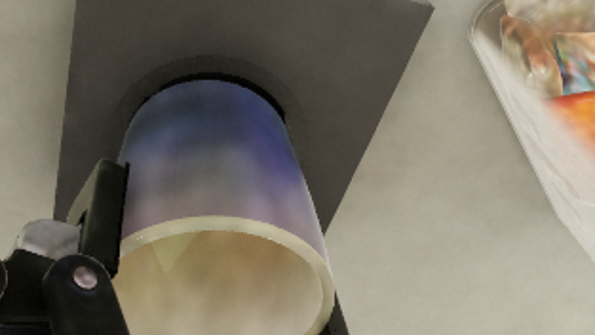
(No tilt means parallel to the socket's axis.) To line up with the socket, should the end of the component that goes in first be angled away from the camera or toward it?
away

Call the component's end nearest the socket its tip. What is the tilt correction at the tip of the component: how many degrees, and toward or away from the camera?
4° away from the camera

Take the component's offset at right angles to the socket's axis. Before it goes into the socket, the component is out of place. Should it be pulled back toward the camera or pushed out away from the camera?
Pushed out

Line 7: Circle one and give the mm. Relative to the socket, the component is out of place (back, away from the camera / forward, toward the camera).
Forward, toward the camera, 5 mm

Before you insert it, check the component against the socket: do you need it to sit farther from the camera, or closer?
Farther
